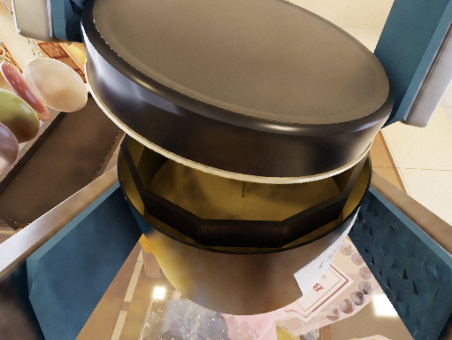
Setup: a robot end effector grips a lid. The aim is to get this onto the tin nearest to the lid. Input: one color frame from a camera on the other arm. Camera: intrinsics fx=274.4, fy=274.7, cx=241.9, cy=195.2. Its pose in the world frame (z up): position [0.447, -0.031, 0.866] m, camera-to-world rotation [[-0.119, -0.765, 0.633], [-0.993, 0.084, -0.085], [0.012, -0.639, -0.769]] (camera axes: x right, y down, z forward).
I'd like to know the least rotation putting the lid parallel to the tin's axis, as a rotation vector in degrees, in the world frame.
[-12, 2, 0]

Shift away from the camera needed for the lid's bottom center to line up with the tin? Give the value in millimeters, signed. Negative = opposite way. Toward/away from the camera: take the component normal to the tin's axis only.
-8

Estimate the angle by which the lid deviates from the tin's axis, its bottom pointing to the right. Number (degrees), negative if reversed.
-12

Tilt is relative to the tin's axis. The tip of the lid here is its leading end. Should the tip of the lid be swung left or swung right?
It should be swung right.

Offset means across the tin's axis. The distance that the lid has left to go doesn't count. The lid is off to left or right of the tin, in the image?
Left

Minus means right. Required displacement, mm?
-1 mm

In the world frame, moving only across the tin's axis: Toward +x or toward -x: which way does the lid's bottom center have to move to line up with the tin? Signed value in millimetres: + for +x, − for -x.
-8

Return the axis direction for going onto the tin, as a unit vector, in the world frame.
[0.00, 0.00, -1.00]

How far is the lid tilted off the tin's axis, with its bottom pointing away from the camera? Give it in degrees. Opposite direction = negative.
0
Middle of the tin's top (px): (244, 128)
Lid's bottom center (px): (242, 78)
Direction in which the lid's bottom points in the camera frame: [-0.22, 0.61, 0.76]
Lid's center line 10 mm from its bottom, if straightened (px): (243, 33)
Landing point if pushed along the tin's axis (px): (242, 109)
